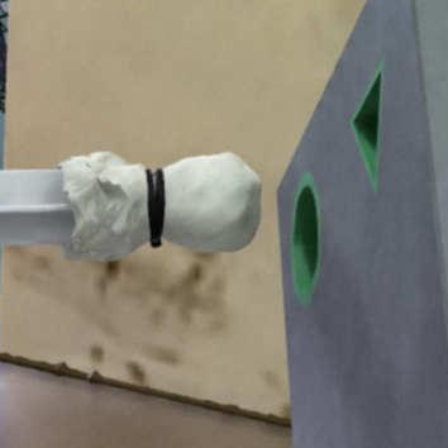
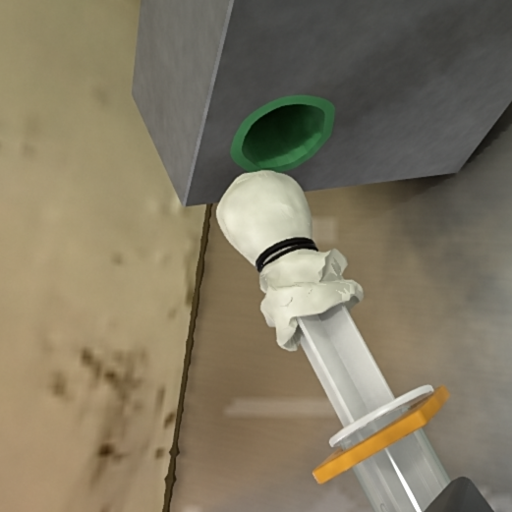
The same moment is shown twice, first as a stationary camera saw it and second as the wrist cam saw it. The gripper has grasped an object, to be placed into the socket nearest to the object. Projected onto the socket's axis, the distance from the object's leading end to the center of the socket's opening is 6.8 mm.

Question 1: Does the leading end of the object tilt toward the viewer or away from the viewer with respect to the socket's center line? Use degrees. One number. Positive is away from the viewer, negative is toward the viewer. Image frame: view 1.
0
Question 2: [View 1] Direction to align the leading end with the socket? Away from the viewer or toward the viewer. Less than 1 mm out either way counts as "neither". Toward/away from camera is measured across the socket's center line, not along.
toward
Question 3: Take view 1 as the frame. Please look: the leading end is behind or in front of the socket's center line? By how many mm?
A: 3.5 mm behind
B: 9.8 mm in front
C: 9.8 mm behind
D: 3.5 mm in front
C
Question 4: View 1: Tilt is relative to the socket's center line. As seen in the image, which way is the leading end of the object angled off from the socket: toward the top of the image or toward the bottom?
top
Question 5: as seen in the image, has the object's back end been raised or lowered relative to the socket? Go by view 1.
it's been lowered.
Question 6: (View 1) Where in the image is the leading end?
(259, 204)
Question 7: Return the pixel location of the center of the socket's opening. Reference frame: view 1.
(305, 240)
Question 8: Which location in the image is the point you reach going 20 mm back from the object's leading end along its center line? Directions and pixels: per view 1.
(154, 206)
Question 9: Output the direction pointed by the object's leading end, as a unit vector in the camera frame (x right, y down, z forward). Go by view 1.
[0.96, -0.03, 0.28]
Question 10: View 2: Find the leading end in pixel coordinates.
(249, 183)
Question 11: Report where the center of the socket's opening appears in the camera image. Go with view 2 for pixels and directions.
(285, 136)
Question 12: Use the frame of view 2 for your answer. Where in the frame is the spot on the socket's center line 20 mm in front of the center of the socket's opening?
(322, 207)
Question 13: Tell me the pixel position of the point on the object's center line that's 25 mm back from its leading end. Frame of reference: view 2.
(299, 277)
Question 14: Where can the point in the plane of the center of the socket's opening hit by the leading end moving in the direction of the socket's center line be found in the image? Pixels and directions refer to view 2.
(237, 159)
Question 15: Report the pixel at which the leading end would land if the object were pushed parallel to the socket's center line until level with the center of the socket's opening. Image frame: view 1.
(294, 205)
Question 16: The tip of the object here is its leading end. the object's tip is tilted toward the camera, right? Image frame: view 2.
yes
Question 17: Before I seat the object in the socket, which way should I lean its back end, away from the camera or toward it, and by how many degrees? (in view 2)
Toward the camera, by 3 degrees.
